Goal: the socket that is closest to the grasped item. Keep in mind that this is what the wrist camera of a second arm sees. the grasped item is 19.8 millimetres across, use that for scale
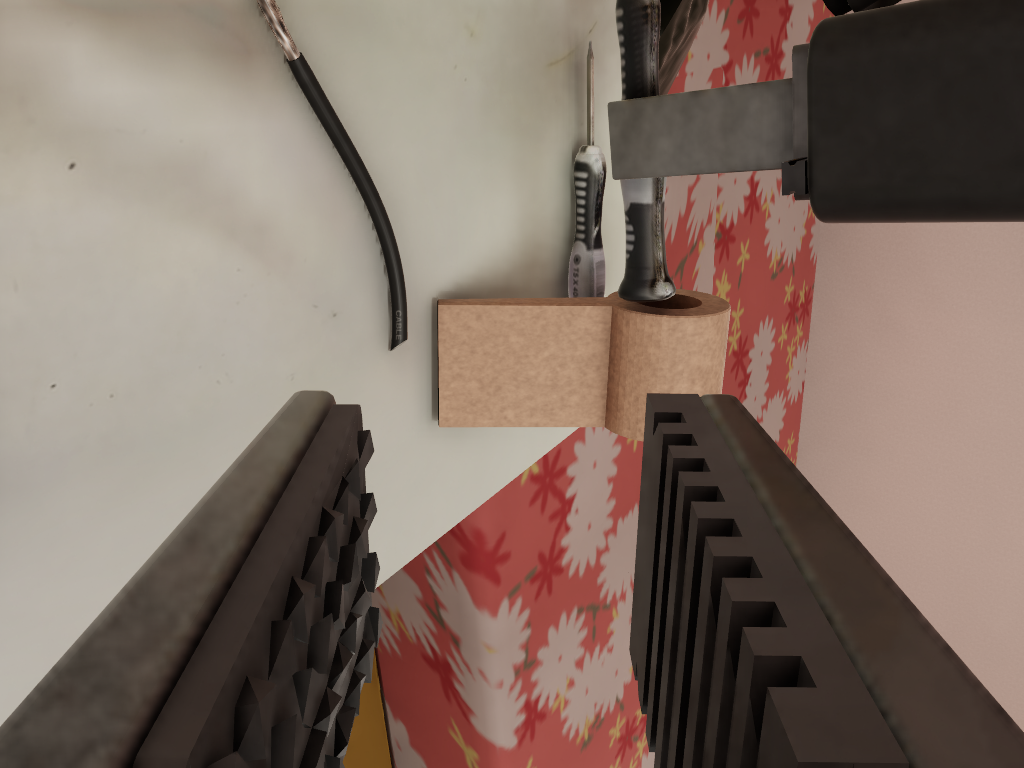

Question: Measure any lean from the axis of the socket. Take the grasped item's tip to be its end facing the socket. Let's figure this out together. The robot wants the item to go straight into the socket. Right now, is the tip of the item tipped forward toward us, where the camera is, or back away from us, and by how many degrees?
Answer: Forward toward us, 2 degrees.
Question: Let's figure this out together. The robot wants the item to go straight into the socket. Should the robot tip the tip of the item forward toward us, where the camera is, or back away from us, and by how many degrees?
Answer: Back away from us, 2 degrees.
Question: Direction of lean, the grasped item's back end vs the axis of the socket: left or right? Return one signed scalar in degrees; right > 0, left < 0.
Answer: -6
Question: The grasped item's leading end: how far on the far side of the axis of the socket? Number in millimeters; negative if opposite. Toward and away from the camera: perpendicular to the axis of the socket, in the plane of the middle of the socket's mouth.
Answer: -13.5
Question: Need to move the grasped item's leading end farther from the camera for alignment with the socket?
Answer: Yes
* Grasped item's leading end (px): x=647, y=298
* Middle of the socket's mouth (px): x=667, y=300
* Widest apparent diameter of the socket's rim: 68 px
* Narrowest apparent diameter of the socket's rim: 15 px
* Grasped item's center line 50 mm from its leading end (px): x=641, y=146
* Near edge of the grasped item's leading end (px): x=646, y=303
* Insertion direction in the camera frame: [-0.02, 0.94, 0.33]
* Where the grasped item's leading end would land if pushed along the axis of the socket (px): x=646, y=308
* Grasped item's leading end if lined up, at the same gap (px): x=668, y=290
